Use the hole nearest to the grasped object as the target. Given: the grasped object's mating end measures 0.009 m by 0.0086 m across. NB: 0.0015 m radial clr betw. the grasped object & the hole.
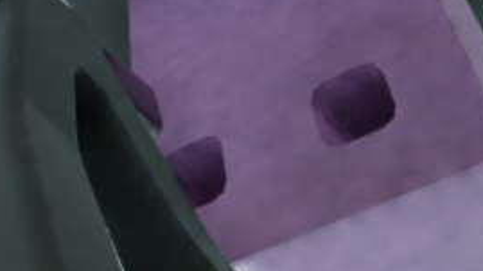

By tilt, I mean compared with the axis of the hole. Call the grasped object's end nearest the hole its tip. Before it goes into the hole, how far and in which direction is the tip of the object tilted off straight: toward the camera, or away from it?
10° away from the camera

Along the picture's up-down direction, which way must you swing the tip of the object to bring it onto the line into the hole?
Downward

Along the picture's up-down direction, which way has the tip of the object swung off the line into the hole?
Upward

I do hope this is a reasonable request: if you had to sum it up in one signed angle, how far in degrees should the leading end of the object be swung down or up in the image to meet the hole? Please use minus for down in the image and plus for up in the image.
-5°

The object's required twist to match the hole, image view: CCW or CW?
CW

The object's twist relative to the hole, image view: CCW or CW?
CCW
